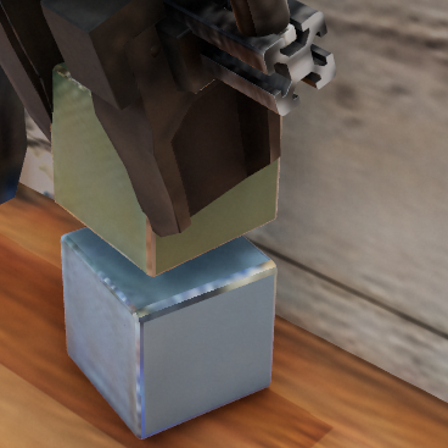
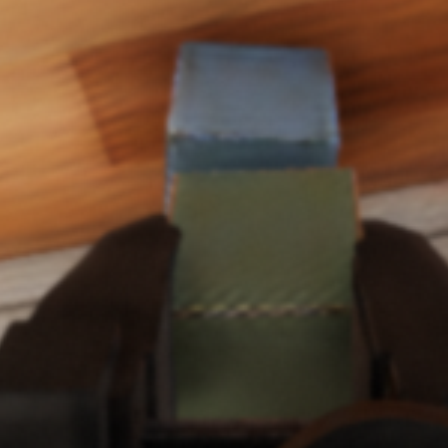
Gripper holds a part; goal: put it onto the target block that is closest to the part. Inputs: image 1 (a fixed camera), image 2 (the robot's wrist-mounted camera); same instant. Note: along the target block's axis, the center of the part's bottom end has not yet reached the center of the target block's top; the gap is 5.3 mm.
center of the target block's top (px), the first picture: (166, 247)
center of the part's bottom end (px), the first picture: (164, 211)
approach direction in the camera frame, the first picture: [0.04, 0.84, 0.55]
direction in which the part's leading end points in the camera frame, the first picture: [0.04, 0.83, 0.55]
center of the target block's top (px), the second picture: (248, 205)
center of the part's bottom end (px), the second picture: (267, 236)
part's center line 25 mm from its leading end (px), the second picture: (265, 359)
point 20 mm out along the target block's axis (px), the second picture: (245, 294)
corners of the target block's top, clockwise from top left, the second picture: (164, 131), (340, 141), (324, 272), (162, 263)
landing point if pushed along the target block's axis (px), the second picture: (268, 214)
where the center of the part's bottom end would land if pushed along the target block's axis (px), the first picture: (164, 234)
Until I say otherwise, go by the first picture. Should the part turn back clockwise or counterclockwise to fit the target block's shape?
clockwise
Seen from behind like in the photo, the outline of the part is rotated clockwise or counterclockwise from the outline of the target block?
counterclockwise
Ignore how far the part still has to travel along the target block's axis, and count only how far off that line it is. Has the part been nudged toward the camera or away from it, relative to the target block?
Away from it
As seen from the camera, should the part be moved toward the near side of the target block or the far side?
near
